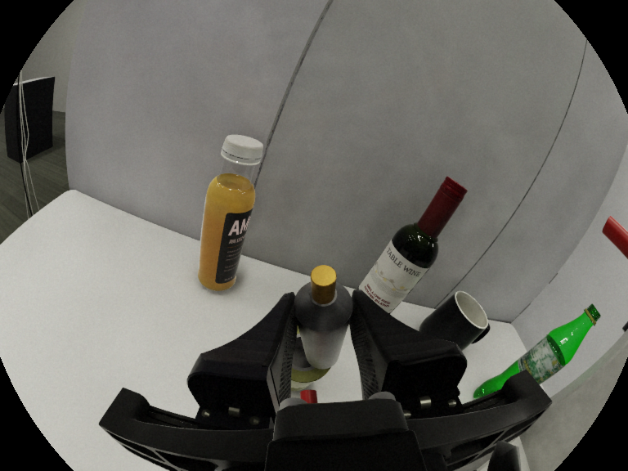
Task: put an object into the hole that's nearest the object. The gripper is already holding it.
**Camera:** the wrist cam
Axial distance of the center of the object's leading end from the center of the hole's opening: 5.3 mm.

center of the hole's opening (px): (303, 352)
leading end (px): (322, 353)
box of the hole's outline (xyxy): [286, 336, 319, 367]
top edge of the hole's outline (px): (303, 336)
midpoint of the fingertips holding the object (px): (321, 306)
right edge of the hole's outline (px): (319, 352)
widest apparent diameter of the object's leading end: 33 px
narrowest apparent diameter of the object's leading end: 31 px
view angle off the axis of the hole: 16°
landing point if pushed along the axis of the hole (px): (321, 355)
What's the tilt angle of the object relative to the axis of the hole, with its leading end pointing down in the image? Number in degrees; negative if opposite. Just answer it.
0
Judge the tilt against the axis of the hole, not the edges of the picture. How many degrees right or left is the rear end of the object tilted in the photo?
12° left.
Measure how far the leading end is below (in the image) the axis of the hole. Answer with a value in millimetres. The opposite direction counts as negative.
2.1
